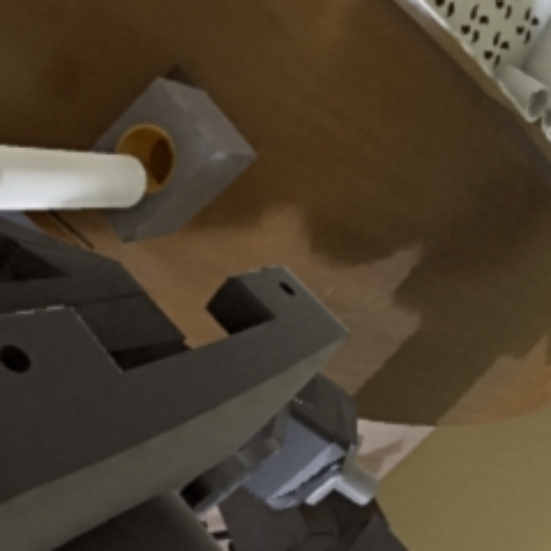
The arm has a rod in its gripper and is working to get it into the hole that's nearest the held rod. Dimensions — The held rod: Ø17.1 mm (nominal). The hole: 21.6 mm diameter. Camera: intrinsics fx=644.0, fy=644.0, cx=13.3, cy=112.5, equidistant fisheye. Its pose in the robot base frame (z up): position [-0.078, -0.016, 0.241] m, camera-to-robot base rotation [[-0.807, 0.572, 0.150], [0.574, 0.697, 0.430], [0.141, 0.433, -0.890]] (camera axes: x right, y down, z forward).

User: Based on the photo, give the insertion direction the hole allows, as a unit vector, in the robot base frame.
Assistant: [-0.36, 0.76, -0.54]

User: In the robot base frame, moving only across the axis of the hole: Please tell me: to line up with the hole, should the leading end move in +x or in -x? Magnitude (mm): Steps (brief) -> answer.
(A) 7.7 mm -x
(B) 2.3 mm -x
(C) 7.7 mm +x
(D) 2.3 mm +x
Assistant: Move down in the image ≈ -7.6 mm, along [0.60, 0.63, 0.50]
Move away from the camera ≈ -4.3 mm, along [0.72, -0.15, -0.68]
x: -7.6 × 0.6 + -4.3 × 0.72 = -7.7 mm
=> A

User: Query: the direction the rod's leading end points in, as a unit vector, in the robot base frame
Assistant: [-0.43, 0.78, -0.46]

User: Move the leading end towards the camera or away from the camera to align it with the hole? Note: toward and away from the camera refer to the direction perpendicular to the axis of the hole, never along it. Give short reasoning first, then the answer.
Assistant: Leading end at (125,181), hole at (144,159)
Gap along the axis ≈ 4.9 mm
Pushed straight in, it lands at (132,181)
Its miss has a component of 10.8 px away from the camera
Scale that way ≈ 2.54 px/mm
Offset = 10.8 / 2.54 = 4.3 mm
=> Towards

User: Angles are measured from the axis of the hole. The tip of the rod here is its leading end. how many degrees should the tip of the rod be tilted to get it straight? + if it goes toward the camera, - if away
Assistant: -6°

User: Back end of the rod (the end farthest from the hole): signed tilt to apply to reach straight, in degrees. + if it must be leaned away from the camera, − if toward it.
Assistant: -6°

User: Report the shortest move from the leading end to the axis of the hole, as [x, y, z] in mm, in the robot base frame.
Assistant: [-7.6, -4.2, -0.9]

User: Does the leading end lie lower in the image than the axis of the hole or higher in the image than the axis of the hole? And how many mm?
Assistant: 7.6 mm lower

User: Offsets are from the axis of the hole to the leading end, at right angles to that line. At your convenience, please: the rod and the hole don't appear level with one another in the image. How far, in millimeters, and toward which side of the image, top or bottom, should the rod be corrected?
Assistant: Toward the top, 7.6 mm

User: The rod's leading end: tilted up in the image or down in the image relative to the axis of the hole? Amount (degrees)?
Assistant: 0 deg
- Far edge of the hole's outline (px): (117,158)
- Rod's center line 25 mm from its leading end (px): (76,179)
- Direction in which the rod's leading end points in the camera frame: [0.73, 0.09, 0.68]
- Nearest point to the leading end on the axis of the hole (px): (137,158)
